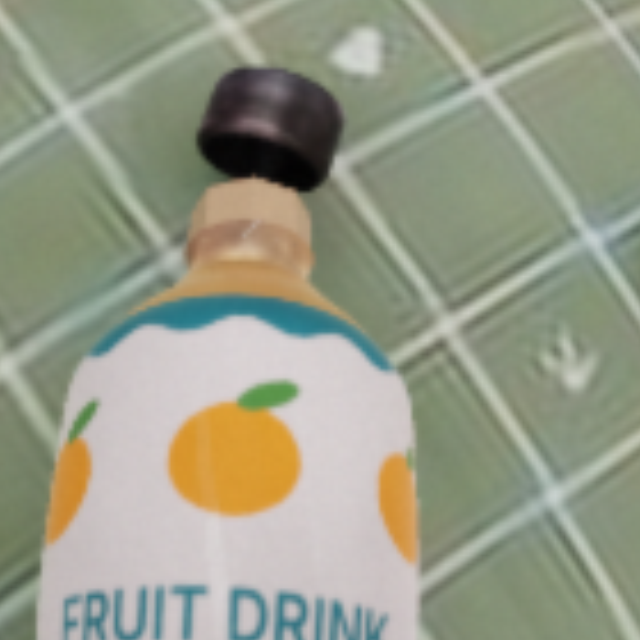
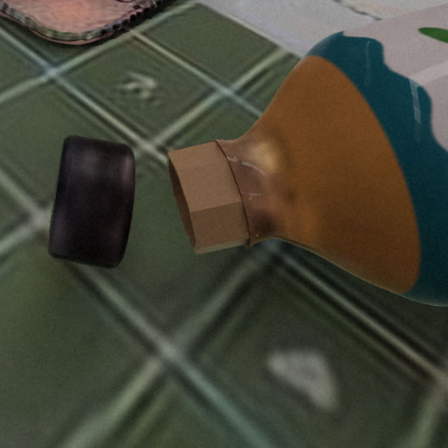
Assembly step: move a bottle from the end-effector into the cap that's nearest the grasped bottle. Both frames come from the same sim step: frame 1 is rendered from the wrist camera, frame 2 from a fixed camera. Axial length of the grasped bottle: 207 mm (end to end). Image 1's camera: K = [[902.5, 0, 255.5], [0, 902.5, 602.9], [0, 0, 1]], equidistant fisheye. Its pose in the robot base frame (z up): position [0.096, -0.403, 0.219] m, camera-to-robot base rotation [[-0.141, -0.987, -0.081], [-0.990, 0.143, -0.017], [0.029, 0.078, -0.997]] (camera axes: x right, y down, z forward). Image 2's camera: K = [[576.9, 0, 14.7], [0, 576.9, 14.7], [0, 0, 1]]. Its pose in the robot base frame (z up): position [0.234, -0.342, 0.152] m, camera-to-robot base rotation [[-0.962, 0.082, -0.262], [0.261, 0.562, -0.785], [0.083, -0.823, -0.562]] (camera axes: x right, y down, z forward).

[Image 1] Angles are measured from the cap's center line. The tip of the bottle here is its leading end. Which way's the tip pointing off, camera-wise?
Away from the camera.

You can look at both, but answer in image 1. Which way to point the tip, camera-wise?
Toward the camera.

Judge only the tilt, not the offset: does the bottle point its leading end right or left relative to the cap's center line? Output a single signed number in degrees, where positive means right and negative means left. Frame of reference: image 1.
-10.9

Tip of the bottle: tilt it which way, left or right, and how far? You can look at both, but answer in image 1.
10.9° to the right

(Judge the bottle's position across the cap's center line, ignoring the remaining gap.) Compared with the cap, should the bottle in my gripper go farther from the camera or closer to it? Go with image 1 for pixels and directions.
It should go farther from the camera.

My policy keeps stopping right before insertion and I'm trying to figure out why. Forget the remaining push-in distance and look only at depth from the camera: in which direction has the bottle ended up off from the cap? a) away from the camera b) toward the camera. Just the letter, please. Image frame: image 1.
b
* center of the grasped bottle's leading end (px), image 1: [251, 215]
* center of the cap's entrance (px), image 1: [260, 164]
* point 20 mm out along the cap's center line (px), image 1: [232, 245]
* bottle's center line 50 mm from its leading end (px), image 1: [237, 427]
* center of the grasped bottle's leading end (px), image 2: [181, 202]
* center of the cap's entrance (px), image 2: [125, 205]
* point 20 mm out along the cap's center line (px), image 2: [207, 221]
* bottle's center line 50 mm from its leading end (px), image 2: [390, 158]
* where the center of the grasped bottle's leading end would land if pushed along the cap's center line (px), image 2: [126, 192]
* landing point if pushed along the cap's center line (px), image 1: [269, 161]
